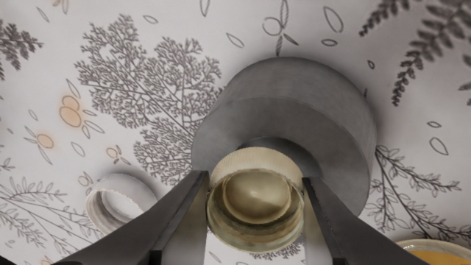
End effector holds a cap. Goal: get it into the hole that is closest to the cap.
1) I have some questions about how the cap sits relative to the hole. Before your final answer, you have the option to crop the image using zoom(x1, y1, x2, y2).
zoom(200, 40, 380, 220)
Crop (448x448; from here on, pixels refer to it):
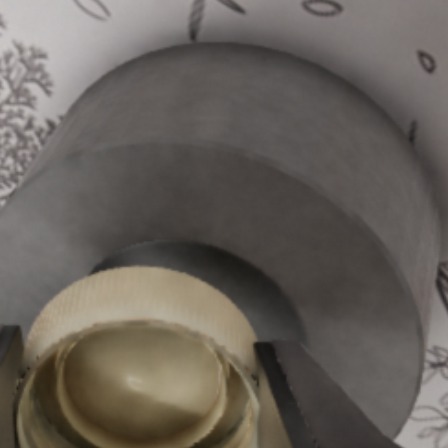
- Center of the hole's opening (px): (188, 339)
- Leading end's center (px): (142, 369)
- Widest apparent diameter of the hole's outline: 240 px
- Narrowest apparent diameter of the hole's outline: 182 px
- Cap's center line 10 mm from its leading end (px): (139, 414)
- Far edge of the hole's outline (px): (155, 419)
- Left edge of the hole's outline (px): (78, 294)
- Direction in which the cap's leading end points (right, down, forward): [0.07, -0.45, 0.89]
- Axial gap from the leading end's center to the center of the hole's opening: 13.7 mm
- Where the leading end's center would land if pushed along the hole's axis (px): (168, 306)
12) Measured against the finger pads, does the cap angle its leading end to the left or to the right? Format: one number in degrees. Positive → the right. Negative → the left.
0.3
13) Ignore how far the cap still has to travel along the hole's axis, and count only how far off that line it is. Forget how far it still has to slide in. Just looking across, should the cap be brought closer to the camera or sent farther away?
farther away
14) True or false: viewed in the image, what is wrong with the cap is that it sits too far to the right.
False
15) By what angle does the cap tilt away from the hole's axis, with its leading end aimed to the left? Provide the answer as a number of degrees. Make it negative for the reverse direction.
10.8
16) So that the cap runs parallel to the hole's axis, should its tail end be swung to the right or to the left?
Left
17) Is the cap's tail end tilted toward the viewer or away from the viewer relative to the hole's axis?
Toward
